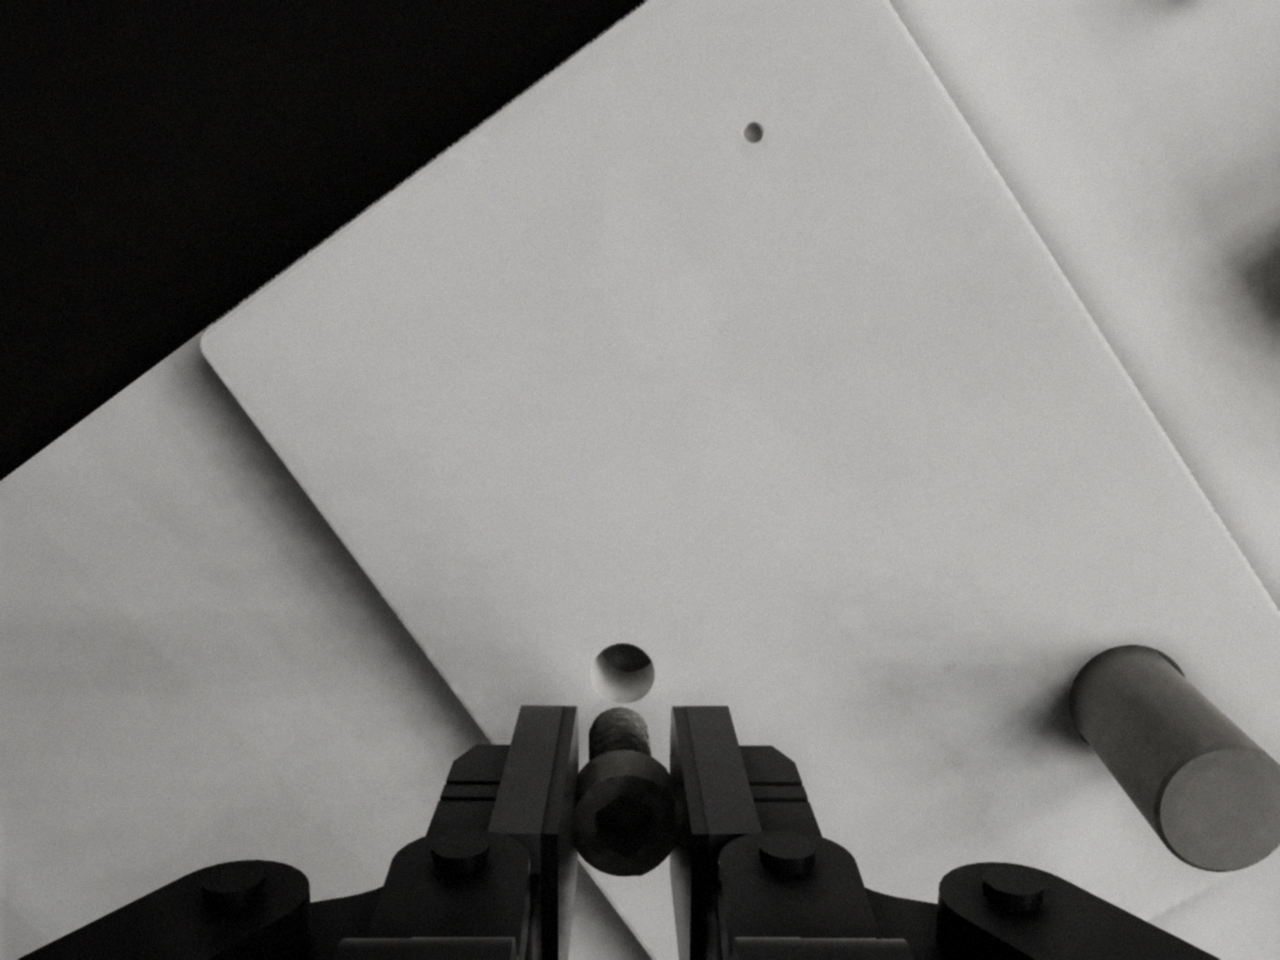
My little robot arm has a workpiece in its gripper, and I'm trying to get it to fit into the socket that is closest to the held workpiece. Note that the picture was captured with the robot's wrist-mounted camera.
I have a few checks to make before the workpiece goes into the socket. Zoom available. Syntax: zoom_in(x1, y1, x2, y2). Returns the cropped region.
zoom_in(480, 590, 740, 850)
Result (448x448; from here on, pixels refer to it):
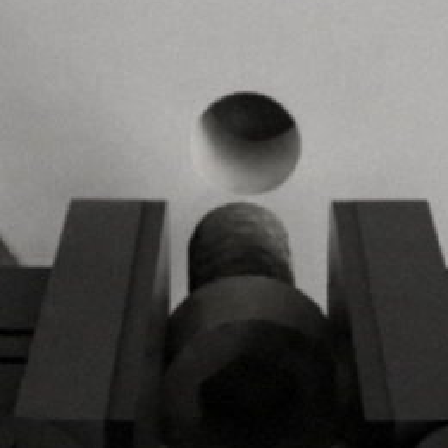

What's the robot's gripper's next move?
Tilt the workpiece's rear end 5.5° to the left, pivoting on its leading end. Move the workpiece 1.1 mm to the left and 4.4 mm nearer to the camera. Then slide it straight in.
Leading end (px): (239, 250)
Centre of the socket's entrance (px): (245, 144)
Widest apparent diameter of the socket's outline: 106 px
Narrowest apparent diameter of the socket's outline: 100 px
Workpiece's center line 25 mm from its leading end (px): (248, 387)
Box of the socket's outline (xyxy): [193, 93, 298, 194]
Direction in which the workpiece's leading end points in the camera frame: [-0.04, -0.18, 0.98]
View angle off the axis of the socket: 19.6°
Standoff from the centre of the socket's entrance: 12.4 mm
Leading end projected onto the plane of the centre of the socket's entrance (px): (249, 195)
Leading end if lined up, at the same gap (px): (235, 196)
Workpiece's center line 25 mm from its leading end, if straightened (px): (212, 388)
